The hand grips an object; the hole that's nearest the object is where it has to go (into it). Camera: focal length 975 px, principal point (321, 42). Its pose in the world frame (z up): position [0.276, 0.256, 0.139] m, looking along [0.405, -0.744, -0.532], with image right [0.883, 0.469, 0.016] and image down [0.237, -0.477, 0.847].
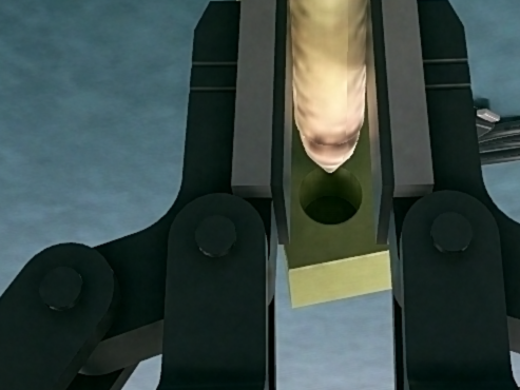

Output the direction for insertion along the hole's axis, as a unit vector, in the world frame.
[0.47, -0.88, 0.00]

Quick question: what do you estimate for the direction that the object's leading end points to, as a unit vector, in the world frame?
[0.48, -0.87, 0.08]

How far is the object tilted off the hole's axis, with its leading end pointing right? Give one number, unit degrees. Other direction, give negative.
+1

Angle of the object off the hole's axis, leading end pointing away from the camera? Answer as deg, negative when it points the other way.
-5

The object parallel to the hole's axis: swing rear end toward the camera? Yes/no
Yes

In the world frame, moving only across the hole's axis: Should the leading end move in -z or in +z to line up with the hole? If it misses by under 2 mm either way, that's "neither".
+z

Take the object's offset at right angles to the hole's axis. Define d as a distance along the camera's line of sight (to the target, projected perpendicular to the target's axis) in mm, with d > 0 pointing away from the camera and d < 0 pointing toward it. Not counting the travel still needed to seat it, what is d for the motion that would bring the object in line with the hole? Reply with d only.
-4

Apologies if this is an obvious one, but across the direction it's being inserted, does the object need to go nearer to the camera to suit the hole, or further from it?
nearer

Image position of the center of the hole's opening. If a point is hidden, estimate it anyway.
(330, 194)

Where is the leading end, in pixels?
(330, 169)

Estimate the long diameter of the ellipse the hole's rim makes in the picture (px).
64 px

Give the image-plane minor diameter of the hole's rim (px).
59 px

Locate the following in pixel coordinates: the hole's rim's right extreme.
(362, 195)

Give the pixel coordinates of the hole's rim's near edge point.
(330, 224)

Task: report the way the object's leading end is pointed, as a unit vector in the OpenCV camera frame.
[0.01, 0.60, 0.80]

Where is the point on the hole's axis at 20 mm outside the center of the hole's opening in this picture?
(330, 150)

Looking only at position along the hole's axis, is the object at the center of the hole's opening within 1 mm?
No

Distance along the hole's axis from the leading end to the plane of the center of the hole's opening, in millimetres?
4 mm

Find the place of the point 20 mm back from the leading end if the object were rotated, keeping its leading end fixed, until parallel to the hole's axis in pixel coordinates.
(330, 122)

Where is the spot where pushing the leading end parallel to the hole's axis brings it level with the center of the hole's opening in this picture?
(329, 177)

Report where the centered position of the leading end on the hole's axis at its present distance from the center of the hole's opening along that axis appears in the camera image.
(330, 186)
